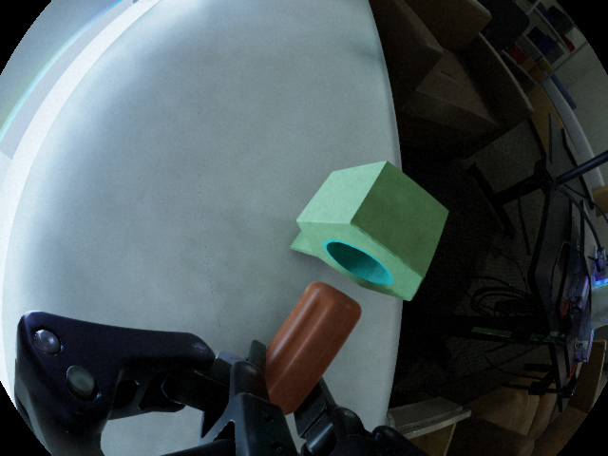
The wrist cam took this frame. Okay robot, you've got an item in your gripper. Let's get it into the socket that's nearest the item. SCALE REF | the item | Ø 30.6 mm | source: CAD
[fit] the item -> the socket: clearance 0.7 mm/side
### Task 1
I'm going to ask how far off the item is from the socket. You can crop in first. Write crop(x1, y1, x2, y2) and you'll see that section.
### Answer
crop(160, 140, 430, 410)
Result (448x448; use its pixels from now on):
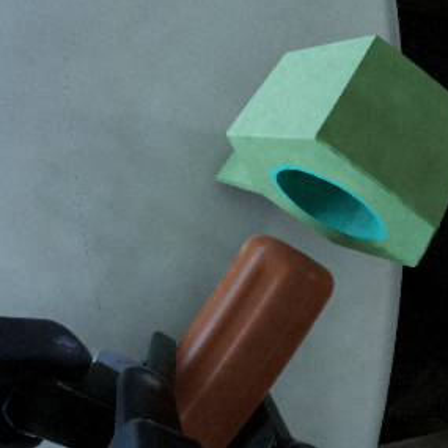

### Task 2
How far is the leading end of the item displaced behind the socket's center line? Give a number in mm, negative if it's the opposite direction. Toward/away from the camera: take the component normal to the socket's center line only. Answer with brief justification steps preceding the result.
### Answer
Leading end at [297, 253], socket at [327, 206]
Gap along the axis ≈ 11.6 mm
Pushed straight in, it lands at [316, 221]
Its miss has a component of 18.7 px away from the viewer
Scale that way ≈ 1.02 px/mm
Offset = 18.7 / 1.02 = 18.3 mm
=> 18.3

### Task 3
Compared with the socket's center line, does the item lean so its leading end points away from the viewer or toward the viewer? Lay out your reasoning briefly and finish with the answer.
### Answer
If it were straight, the item would be seen about 80° from end-on
It's seen about 84° from end-on
Its tail end leans 84 - 80 = 4° away from the viewer, so its leading end points toward the viewer
=> Toward

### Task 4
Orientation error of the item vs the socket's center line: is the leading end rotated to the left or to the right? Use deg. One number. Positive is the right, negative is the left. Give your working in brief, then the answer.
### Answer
Leading end at [297, 253]
50 mm back along its center line: [207, 390]
If it were straight, that would be at [203, 391]
The difference has a component of 2.5 px to the right
At about 3.38 px/mm, that's 2.5 / 3.38 = 0.7 mm
Its tail end leans asin(0.7 / 50) = 1° that way, so its leading end points to the left
=> -1

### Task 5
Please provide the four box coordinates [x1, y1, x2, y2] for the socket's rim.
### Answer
[275, 169, 381, 238]

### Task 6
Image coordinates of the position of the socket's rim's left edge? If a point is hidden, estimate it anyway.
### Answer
[275, 175]

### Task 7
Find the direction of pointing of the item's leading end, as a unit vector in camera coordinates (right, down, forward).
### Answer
[0.54, -0.80, 0.25]

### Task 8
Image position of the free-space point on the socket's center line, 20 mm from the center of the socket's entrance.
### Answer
[287, 271]

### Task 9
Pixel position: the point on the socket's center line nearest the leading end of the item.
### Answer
[304, 243]
